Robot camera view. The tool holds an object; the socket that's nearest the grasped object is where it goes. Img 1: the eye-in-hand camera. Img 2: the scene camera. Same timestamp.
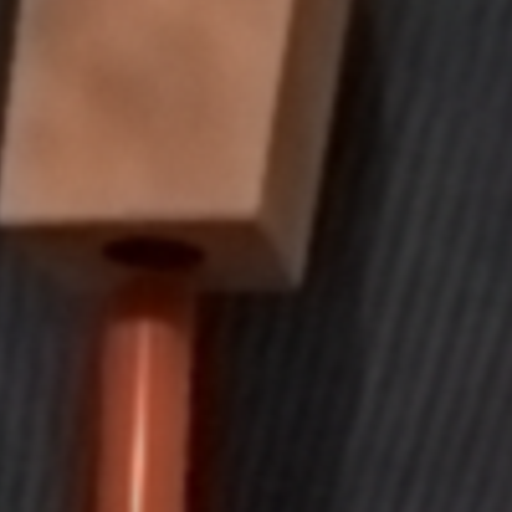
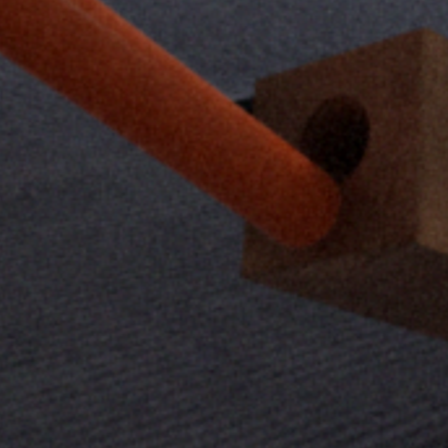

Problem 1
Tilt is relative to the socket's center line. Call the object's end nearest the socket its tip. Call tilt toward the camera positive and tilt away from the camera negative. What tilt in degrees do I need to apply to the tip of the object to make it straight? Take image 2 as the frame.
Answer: +5°
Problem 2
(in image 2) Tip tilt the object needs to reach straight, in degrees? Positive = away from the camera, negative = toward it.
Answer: -5°
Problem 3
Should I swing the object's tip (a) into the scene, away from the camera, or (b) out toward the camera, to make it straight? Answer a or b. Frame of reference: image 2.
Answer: b
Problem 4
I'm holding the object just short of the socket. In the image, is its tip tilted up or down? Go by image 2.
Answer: Down
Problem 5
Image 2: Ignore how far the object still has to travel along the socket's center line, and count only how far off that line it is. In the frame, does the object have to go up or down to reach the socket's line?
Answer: It has to go up in the frame.
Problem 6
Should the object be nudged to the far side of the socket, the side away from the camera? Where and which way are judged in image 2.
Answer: Yes
